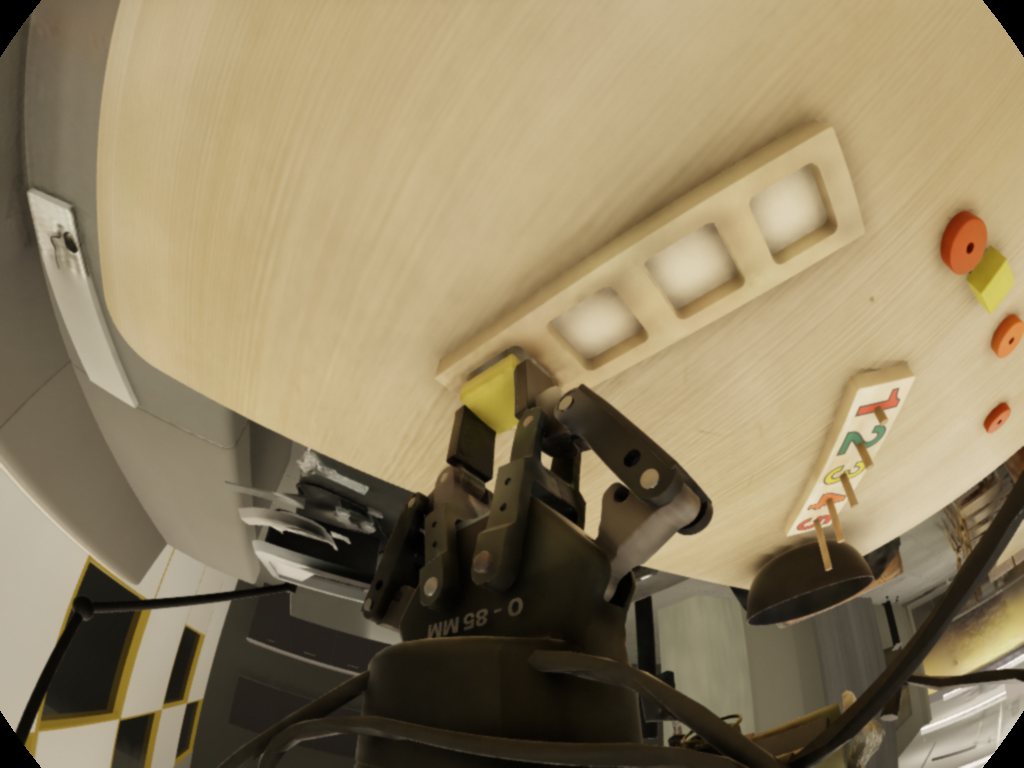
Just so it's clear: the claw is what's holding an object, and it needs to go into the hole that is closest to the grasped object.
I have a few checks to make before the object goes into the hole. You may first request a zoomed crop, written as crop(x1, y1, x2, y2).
crop(410, 290, 580, 460)
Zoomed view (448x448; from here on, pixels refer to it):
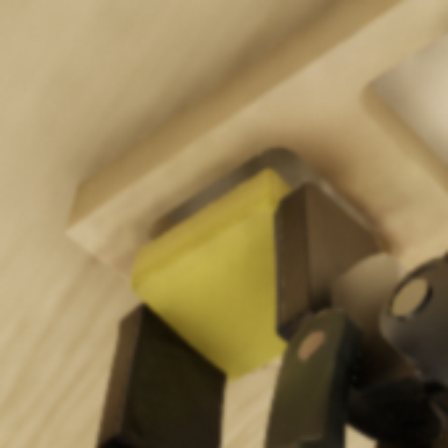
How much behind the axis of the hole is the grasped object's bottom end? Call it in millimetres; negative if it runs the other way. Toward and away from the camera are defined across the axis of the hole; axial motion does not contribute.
-1
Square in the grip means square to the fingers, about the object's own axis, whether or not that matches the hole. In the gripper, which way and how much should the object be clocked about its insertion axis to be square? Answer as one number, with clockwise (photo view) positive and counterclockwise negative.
-6°
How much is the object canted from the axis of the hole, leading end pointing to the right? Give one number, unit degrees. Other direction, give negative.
-2
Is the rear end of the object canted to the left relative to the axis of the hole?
No
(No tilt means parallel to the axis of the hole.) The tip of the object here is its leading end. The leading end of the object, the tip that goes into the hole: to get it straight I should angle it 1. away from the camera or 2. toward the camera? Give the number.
2
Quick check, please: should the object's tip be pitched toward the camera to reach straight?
Yes
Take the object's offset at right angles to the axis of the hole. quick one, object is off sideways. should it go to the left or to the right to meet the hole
to the right
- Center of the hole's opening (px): (272, 244)
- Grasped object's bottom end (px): (250, 260)
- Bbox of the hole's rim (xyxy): [139, 139, 405, 332]
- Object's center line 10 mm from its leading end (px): (249, 295)
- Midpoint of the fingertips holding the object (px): (249, 274)
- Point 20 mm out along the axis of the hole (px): (265, 323)
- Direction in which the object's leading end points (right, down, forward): [0.02, -0.60, 0.80]
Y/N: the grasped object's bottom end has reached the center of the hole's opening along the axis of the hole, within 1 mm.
No
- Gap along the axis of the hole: 6 mm
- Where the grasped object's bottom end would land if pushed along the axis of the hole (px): (253, 238)
